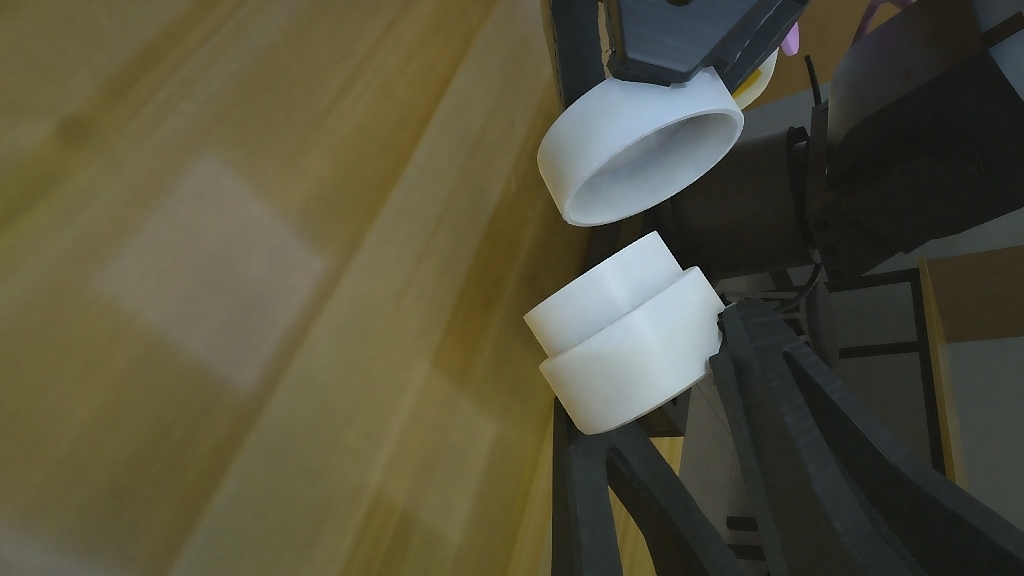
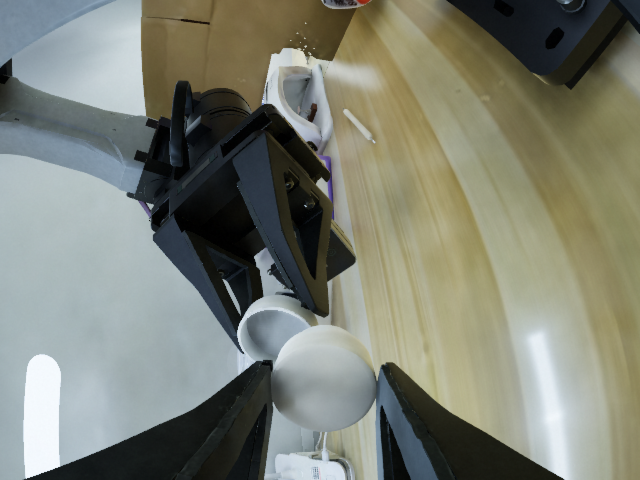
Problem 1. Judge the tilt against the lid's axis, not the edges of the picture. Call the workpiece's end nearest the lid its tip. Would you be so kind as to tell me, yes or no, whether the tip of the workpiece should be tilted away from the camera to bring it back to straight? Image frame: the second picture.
No
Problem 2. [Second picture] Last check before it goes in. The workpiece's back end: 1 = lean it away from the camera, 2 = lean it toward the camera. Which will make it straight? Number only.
1
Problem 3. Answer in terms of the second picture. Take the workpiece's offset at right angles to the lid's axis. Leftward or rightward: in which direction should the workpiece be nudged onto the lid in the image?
Leftward
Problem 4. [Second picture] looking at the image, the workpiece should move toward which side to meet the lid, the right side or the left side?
the left side
